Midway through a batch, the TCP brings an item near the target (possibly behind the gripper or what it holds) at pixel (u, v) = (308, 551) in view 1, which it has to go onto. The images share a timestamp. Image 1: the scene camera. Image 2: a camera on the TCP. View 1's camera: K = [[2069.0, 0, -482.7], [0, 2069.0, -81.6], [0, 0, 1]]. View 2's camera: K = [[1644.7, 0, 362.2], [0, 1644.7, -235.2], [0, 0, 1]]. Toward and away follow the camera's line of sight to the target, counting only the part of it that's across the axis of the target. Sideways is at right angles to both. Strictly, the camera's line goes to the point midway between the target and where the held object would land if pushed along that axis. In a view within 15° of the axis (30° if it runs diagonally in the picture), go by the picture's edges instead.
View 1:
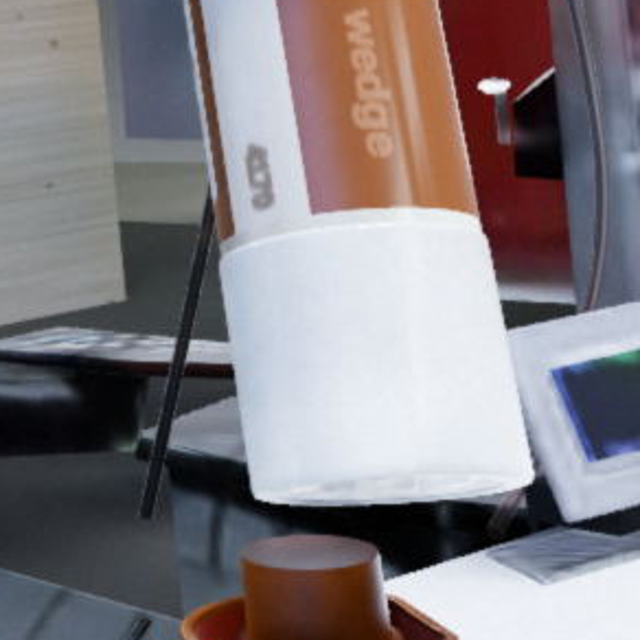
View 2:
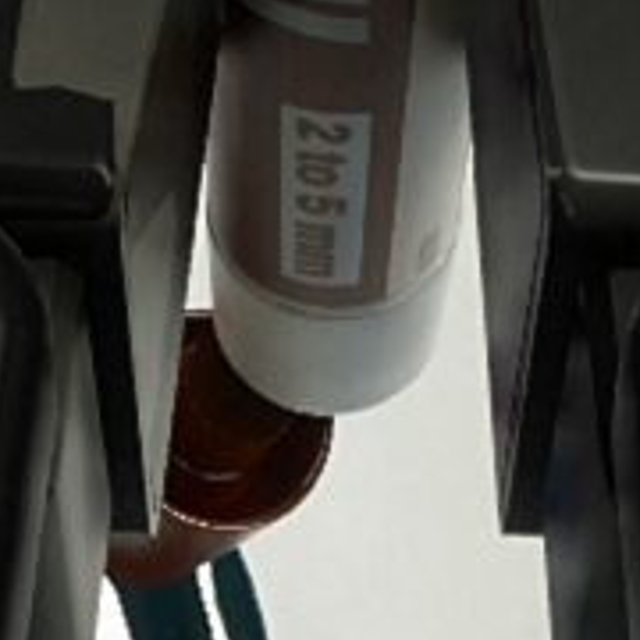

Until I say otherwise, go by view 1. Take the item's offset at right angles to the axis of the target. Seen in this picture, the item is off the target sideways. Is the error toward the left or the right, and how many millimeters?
Toward the right, 5.8 mm
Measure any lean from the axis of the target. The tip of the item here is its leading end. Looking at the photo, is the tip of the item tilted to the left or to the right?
To the right.
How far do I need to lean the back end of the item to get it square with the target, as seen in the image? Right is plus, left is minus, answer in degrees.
2°
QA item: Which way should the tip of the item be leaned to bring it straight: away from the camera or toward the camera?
The tip should be leaned 19° away from the camera.
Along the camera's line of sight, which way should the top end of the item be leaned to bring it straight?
Toward the camera
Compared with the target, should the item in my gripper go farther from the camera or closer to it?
It should go farther from the camera.
